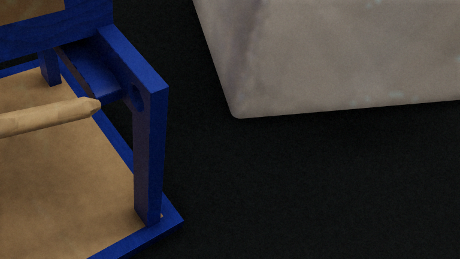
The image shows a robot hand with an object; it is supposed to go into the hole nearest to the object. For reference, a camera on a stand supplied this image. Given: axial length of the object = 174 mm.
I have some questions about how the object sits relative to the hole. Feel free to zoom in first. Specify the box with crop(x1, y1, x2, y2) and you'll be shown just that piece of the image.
crop(20, 40, 180, 200)
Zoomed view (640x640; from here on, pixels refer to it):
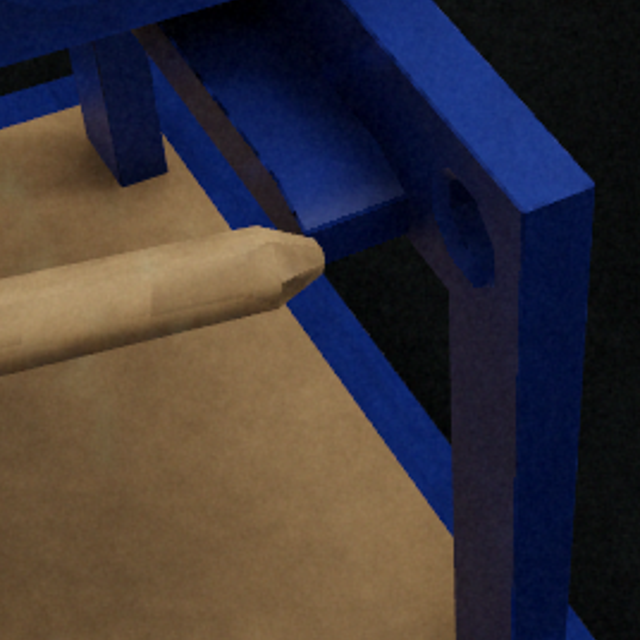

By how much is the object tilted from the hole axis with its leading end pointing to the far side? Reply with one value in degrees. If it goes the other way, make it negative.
10

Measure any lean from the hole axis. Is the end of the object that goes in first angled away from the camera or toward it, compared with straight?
away

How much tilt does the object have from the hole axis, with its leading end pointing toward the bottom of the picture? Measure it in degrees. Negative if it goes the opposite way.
8

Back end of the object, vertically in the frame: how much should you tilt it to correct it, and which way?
8°, down

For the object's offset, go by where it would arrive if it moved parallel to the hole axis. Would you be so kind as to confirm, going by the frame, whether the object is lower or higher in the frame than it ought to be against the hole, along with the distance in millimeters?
Higher, 2.5 mm

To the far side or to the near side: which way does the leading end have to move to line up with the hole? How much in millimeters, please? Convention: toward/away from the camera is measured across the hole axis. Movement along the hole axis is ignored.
7.2 mm to the near side

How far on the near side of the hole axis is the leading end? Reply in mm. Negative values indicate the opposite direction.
-7.2

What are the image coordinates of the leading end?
[317, 256]

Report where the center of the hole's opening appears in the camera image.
[463, 228]

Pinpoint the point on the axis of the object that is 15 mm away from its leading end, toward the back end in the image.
[167, 290]

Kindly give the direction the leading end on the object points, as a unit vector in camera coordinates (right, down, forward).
[0.73, -0.24, 0.64]

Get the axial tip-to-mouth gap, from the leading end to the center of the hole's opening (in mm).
12.1

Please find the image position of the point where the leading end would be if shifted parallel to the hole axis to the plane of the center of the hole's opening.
[430, 213]

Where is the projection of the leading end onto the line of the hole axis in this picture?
[348, 273]
